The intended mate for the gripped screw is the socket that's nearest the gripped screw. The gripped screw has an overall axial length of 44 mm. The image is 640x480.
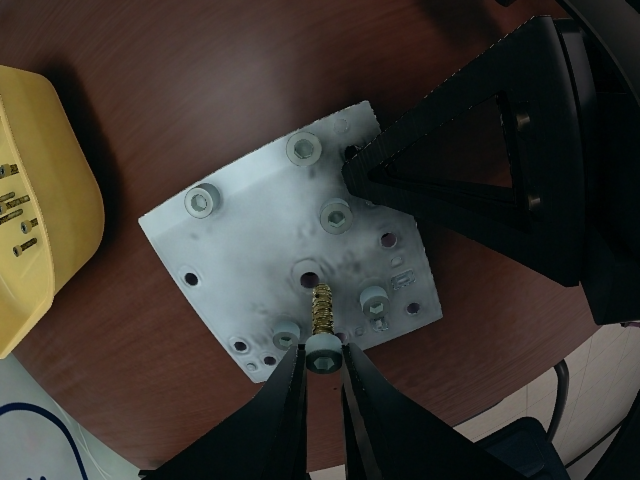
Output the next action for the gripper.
Tilt the gripped screw's rear end 2° to the near side, pivoting on its leading end. Shift the gripped screw 5.4 mm left and 3.3 mm to the near side. Then slide it straight in.
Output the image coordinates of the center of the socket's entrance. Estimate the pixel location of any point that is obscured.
(309, 280)
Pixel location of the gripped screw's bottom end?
(322, 288)
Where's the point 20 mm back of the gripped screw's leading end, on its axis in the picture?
(323, 317)
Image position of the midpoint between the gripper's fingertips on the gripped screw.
(323, 358)
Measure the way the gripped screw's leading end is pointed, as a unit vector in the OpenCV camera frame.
[-0.01, -0.40, 0.92]
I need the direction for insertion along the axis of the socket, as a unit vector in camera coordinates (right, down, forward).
[-0.02, -0.36, 0.93]
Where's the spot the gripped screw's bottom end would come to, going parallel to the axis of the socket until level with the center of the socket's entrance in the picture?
(322, 286)
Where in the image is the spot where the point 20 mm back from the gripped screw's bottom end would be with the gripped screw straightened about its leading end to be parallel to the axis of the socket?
(323, 315)
